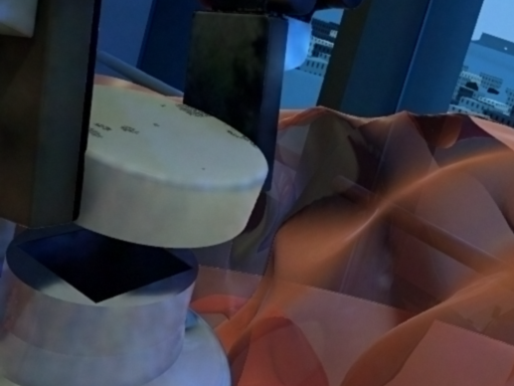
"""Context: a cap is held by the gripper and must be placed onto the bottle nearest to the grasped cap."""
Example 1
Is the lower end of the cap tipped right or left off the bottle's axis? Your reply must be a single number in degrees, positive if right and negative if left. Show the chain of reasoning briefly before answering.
Lower end at (143, 185)
10 mm back along its center line: (161, 136)
If it were straight, that would be at (156, 134)
The difference has a component of 5.5 px right
At about 6.02 px/mm, that's 5.5 / 6.02 = 0.9 mm
Its back end leans asin(0.9 / 10) = 5° that way, so its lower end points left
So: -5
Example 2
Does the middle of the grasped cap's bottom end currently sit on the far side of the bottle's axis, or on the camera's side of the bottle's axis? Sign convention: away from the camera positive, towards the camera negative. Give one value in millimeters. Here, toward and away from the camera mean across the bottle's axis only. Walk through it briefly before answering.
Lower end at (143, 185), bottle at (109, 256)
Gap along the axis ≈ 12.9 mm
Pushed straight on, it lands at (126, 250)
Its miss has a component of 8.4 px away from the camera
Scale that way ≈ 2.74 px/mm
Offset = 8.4 / 2.74 = 3.1 mm
So: +3.1
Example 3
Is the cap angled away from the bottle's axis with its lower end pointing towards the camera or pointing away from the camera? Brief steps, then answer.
If it were straight, the cap would be seen about 68° from end-on
It's seen about 65° from end-on
Its back end leans 68 - 65 = 3° towards the camera, so its lower end points away from the camera
So: away
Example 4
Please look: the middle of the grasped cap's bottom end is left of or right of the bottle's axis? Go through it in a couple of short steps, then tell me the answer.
Lower end at (143, 185), bottle at (109, 256)
Gap along the axis ≈ 12.9 mm
Pushed straight on, it lands at (126, 250)
Its miss has a component of 14.9 px right
Scale that way ≈ 5.99 px/mm
Offset = 14.9 / 5.99 = 2.5 mm
So: right
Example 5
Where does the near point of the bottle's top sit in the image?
(95, 306)
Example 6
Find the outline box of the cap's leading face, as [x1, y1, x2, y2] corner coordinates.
[17, 135, 248, 248]
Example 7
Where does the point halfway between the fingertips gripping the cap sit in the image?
(135, 201)
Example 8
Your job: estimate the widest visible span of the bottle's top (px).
195 px
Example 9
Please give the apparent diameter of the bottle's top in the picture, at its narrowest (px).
89 px
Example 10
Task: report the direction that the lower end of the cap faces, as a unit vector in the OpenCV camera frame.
[-0.40, 0.90, 0.18]
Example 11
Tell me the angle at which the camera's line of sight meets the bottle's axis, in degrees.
62 deg
